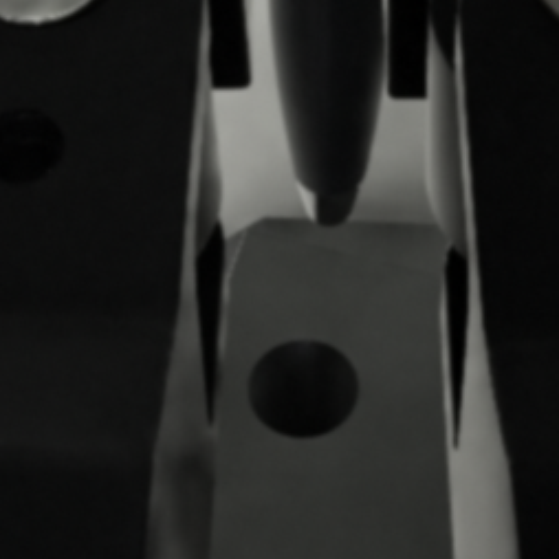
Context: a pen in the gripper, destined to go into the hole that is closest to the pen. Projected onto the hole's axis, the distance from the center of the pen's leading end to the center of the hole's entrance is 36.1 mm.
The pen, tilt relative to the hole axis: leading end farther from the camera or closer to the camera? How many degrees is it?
1° farther
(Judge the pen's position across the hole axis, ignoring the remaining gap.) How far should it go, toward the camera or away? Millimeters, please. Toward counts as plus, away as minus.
-4.3 mm
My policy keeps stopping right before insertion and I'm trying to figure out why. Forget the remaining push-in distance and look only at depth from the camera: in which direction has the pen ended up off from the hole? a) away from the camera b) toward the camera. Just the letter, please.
b
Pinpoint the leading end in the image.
[329, 211]
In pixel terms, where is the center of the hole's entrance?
[303, 388]
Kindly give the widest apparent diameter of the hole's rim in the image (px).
111
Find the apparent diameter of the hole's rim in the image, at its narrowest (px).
97
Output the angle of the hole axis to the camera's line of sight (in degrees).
29
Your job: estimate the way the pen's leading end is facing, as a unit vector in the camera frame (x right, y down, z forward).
[-0.02, 0.58, 0.82]
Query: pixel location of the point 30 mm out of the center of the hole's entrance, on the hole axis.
[298, 209]
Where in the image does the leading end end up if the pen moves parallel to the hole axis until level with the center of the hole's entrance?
[331, 428]
